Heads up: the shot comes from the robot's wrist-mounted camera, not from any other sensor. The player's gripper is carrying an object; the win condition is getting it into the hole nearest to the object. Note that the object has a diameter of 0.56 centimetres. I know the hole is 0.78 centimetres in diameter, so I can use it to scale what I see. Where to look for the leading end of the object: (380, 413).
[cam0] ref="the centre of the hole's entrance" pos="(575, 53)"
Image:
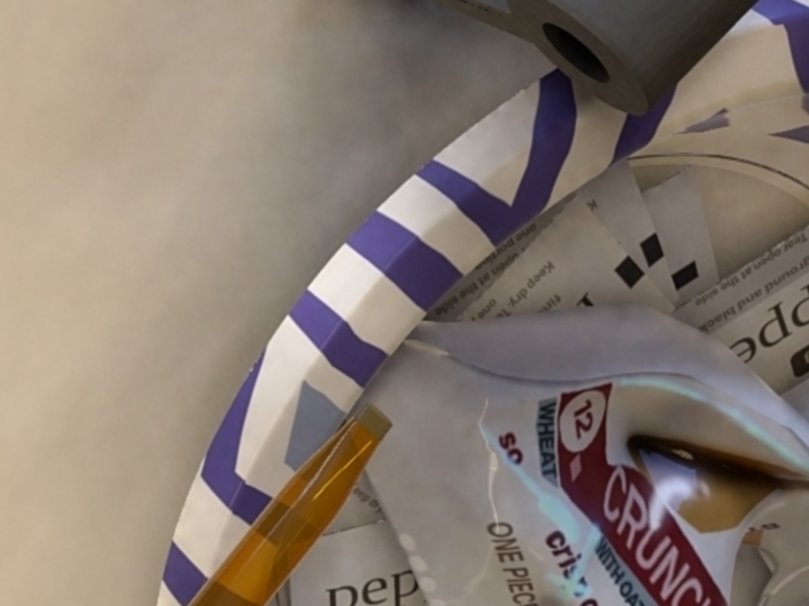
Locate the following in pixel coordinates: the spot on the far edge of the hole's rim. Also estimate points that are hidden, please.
(569, 62)

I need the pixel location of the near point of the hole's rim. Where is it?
(582, 43)

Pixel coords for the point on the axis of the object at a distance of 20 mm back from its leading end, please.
(246, 580)

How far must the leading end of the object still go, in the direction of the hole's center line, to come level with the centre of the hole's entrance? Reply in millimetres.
34.6 mm

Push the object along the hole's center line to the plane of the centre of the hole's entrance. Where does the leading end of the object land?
(661, 127)

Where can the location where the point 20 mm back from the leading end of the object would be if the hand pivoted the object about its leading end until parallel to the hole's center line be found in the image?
(230, 565)

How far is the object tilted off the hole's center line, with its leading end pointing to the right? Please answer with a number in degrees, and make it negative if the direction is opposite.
-5

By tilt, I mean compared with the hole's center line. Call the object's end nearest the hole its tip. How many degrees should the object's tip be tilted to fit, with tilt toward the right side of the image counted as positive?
5°

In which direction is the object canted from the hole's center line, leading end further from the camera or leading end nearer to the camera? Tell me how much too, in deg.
Further, 12°

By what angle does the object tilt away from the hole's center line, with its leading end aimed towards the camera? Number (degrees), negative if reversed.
-12

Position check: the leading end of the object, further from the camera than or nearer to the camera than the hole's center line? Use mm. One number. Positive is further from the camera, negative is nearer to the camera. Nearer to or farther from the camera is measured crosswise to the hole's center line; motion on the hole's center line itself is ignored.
-0.1

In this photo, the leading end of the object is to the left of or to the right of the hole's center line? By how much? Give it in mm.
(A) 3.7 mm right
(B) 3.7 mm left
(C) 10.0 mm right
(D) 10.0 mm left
C
